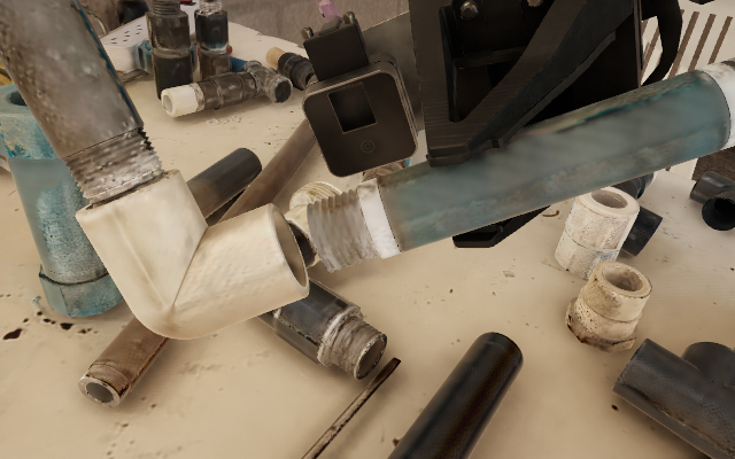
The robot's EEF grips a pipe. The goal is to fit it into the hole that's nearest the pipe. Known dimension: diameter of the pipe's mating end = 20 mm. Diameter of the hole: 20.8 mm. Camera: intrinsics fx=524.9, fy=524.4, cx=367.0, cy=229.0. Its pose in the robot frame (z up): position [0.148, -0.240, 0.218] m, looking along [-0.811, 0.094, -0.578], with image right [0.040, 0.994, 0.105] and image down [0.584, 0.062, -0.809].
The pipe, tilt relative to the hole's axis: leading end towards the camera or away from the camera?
away
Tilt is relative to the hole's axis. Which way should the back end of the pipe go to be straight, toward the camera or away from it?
Away from the camera, by 5°.
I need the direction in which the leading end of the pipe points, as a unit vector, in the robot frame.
[0.04, -0.91, -0.42]
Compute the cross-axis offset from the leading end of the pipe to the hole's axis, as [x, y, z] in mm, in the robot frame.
[-0.1, 0.0, 0.0]
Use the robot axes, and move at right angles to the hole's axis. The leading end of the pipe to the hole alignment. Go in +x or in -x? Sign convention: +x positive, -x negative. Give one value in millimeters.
-0.1
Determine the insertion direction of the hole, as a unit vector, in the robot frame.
[0.14, -0.90, -0.41]
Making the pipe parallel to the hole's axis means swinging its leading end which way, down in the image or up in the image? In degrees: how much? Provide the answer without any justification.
3 deg down
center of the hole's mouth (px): (290, 249)
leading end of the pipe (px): (320, 238)
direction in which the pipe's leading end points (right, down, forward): [-0.94, 0.31, 0.12]
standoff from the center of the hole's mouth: 8.7 mm
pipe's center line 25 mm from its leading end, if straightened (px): (406, 204)
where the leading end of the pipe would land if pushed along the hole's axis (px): (290, 249)
